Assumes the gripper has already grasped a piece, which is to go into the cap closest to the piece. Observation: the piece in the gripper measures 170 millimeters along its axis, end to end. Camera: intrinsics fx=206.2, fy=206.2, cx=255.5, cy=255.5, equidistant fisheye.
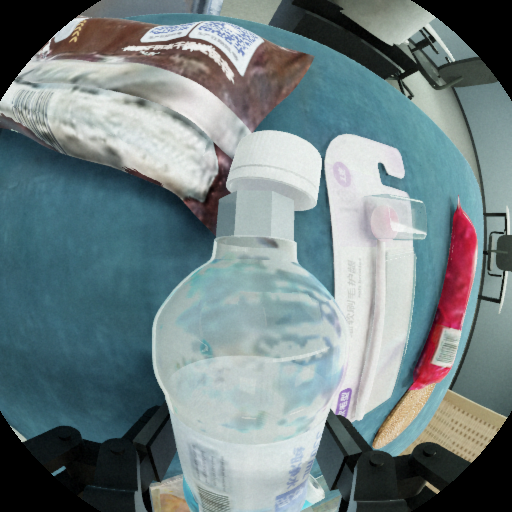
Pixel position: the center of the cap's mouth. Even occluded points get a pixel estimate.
[270, 196]
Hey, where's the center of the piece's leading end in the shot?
[257, 204]
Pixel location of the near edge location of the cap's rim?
[275, 181]
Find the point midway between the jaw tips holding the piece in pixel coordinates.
[247, 425]
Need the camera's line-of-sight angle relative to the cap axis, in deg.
72.0°
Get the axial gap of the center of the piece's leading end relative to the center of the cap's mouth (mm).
3.6 mm
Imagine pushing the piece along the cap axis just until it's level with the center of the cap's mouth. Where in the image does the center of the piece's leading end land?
[259, 193]
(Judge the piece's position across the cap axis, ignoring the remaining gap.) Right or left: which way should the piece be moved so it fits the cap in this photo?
right
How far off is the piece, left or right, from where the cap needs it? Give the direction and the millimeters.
3.8 mm left
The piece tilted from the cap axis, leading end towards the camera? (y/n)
no
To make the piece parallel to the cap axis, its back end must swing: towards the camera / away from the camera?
away
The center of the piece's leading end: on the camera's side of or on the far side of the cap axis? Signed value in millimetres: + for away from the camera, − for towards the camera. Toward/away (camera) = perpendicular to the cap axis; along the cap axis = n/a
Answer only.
0.2
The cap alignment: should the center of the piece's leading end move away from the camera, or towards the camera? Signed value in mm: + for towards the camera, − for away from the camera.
0.2
